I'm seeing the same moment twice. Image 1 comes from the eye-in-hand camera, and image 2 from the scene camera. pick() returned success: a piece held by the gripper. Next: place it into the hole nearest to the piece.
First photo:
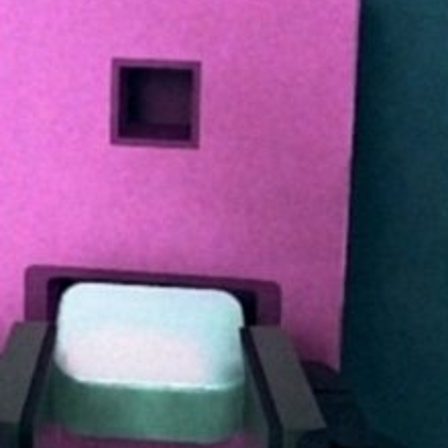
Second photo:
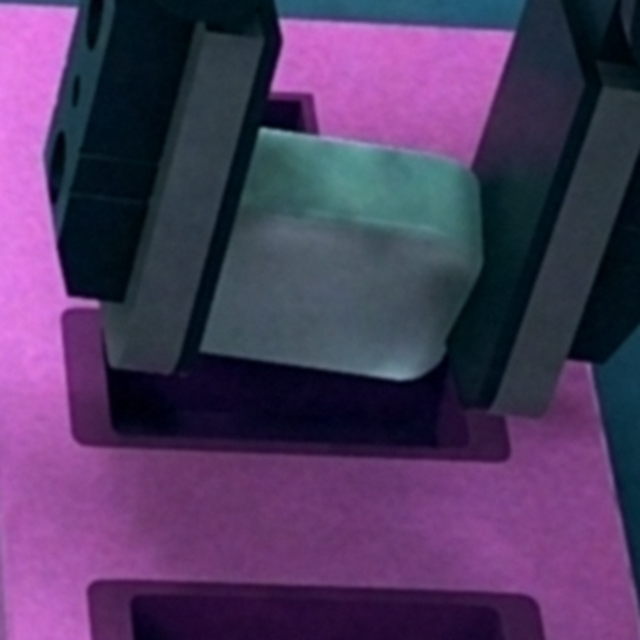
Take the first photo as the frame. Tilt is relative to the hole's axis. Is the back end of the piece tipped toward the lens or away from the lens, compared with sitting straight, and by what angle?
Away from the lens, 11°
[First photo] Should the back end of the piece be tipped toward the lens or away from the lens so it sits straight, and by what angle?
Toward the lens, 11°
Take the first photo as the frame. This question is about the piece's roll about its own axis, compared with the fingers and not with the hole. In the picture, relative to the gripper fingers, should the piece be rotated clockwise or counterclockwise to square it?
It should be rotated counterclockwise.
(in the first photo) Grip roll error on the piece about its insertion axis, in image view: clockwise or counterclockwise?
clockwise
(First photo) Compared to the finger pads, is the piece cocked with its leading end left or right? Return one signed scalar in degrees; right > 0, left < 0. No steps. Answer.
+1
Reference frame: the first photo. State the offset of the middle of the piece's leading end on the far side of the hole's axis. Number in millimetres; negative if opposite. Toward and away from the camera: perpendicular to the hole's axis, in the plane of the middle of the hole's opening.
-4.4
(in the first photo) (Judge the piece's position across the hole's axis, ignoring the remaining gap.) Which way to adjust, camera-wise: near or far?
Far.
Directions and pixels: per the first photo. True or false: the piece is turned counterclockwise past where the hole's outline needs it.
False
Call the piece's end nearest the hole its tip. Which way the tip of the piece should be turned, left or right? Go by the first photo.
It should be turned to the right.
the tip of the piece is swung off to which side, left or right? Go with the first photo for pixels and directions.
left
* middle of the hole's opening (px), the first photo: (149, 330)
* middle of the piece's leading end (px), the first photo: (150, 313)
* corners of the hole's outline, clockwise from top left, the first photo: (46, 275), (257, 290), (253, 385), (46, 368)
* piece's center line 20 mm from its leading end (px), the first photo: (147, 403)
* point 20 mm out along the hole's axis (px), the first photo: (134, 391)
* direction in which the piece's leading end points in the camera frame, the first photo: [0.05, -0.38, 0.93]
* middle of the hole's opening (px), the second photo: (284, 384)
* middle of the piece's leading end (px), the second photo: (289, 322)
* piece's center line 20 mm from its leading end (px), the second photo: (344, 188)
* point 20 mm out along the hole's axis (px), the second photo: (315, 215)
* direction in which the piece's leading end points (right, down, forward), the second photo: [-0.27, 0.55, 0.79]
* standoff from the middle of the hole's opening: 3.6 mm
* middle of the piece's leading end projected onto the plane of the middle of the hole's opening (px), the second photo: (283, 352)
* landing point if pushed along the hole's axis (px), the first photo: (152, 303)
